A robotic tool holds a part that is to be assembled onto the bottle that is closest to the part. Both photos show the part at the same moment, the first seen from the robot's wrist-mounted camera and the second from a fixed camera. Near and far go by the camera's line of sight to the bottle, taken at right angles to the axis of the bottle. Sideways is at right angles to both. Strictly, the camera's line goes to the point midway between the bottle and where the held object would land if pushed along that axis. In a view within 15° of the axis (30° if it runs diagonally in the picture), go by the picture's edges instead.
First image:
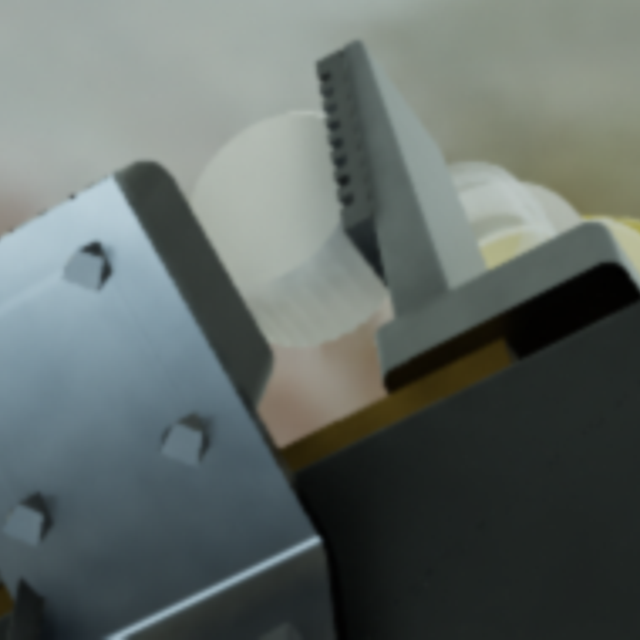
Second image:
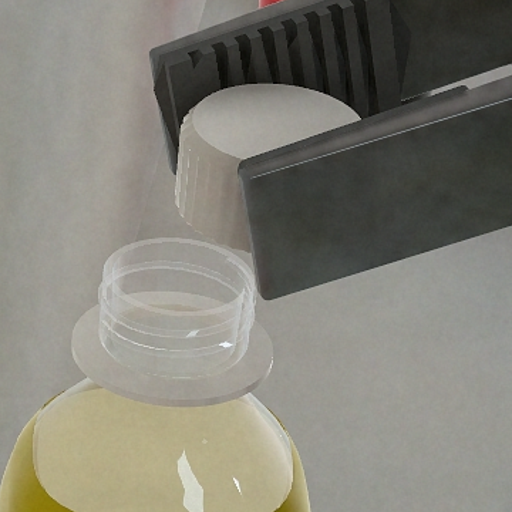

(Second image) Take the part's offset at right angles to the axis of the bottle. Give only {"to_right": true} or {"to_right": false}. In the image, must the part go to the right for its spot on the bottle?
{"to_right": false}
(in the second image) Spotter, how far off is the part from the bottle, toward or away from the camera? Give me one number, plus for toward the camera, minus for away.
+10.4 mm
